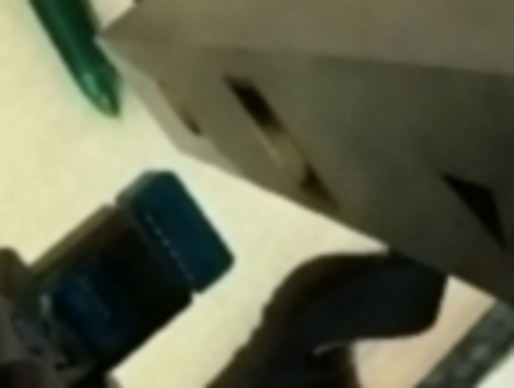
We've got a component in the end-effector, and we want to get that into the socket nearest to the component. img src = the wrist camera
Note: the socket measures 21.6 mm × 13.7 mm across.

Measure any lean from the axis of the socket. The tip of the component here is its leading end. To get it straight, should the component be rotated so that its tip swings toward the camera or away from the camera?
Toward the camera
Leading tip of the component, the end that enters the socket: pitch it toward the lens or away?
Toward the lens
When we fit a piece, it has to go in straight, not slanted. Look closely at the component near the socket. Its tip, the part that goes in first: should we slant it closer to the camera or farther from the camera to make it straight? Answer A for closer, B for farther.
A
